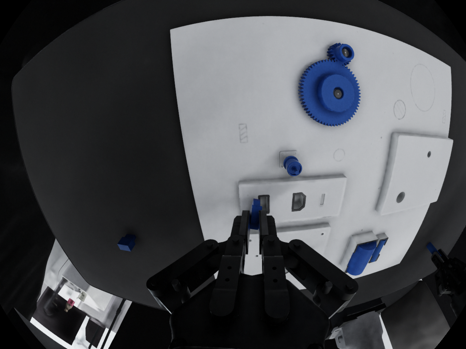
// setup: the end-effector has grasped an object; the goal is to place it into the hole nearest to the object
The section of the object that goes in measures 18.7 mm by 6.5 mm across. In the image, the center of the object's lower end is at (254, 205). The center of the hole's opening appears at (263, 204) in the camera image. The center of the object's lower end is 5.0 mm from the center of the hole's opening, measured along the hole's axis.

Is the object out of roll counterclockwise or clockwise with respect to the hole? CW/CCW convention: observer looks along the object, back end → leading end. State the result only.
Clockwise
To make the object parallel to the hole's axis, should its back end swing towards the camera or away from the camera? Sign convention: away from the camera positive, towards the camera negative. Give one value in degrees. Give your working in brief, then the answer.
If it were straight, the object would be seen about 34° from end-on
It's seen about 48° from end-on
Its back end leans 48 - 34 = 14° away from the camera, so its leading end points towards the camera
Answer: -14
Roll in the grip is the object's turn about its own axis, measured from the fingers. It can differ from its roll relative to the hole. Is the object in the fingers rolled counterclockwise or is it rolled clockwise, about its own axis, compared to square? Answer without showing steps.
Clockwise
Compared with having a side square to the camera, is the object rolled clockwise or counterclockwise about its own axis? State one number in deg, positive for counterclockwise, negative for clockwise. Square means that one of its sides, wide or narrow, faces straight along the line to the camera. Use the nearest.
-12
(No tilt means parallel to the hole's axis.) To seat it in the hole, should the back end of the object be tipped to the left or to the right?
right
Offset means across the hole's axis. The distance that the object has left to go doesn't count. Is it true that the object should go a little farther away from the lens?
Yes
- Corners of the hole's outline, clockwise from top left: (260, 197), (267, 196), (267, 212), (260, 212)
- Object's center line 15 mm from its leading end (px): (254, 216)
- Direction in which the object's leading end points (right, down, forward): [0.09, -0.63, 0.77]
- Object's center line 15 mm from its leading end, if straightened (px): (255, 213)
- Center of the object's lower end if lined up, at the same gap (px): (264, 207)
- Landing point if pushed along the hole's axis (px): (254, 202)
